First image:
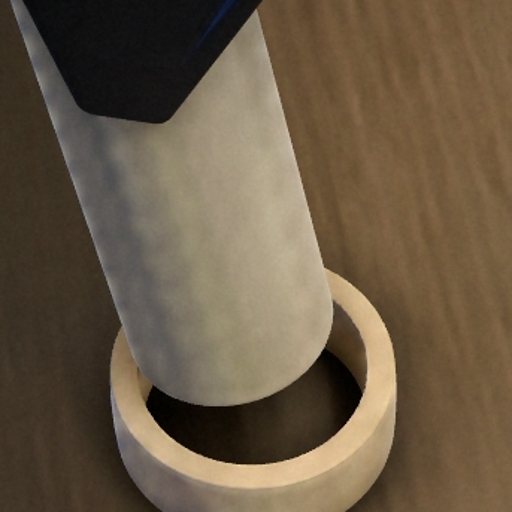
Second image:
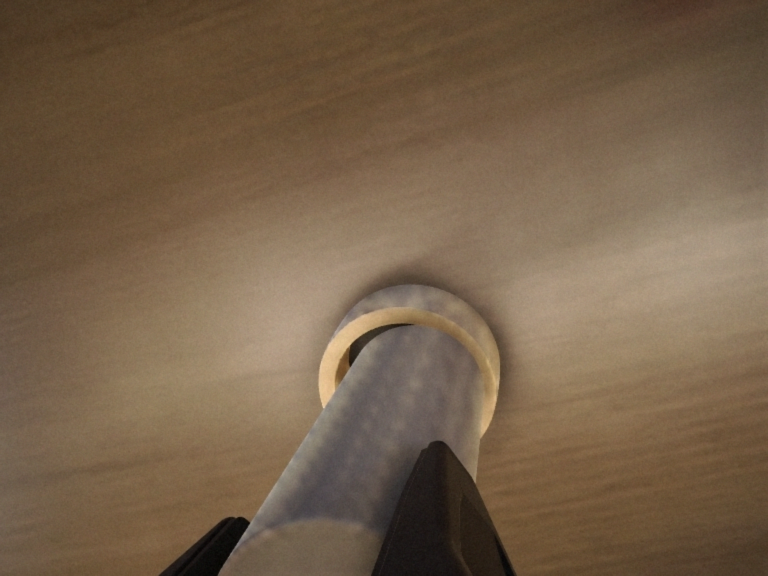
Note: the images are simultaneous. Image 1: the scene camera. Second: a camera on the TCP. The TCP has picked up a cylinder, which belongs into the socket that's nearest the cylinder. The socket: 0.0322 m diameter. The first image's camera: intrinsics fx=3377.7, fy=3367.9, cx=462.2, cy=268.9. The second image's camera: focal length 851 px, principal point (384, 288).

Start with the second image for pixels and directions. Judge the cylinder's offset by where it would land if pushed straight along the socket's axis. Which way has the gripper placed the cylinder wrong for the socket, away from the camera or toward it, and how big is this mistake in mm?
Toward the camera, 4.1 mm.
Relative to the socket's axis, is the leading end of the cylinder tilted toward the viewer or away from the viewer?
Away
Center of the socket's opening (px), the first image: (252, 366)
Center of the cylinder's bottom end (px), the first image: (231, 324)
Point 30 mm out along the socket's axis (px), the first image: (246, 244)
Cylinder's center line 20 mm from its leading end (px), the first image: (206, 237)
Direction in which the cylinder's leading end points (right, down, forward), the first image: [0.12, 0.61, 0.78]
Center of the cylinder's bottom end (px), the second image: (416, 389)
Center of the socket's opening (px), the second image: (405, 391)
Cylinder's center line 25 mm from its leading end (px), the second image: (402, 432)
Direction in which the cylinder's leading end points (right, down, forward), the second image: [0.14, -0.20, 0.97]
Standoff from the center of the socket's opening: 5.2 mm
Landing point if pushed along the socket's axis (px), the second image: (419, 378)
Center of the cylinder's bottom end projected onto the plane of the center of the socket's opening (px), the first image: (233, 345)
